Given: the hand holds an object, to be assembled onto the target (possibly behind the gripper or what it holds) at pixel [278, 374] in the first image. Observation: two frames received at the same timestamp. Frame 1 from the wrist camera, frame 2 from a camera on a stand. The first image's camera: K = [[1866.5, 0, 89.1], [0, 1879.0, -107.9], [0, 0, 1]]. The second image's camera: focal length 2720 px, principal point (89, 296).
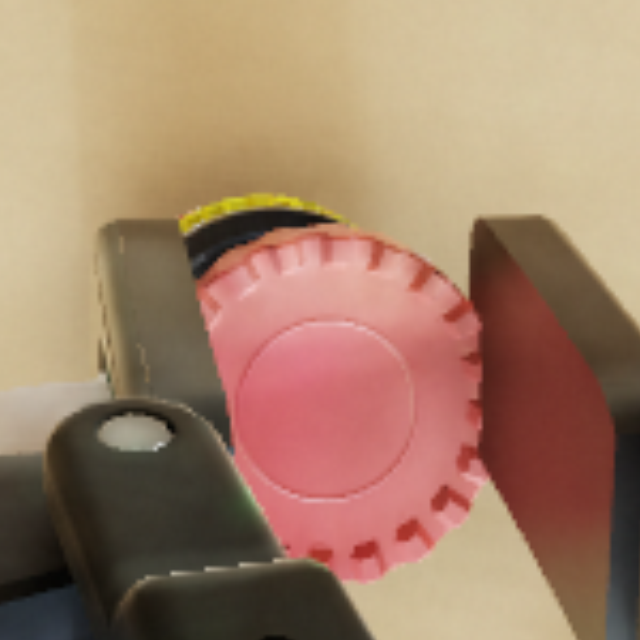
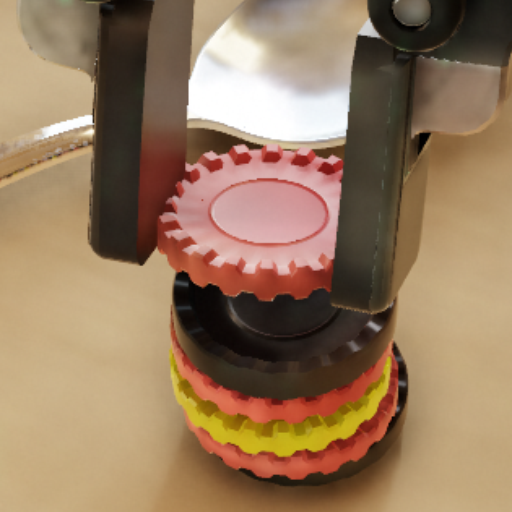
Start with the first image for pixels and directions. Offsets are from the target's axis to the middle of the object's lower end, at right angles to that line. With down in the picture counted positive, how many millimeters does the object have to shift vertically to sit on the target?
-1 mm

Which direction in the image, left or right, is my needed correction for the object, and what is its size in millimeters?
Left, 2 mm

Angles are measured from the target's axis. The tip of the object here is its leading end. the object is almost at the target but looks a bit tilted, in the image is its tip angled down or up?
its tip is angled up.

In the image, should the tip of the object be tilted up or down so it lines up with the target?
down

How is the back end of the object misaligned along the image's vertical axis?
Tilted down
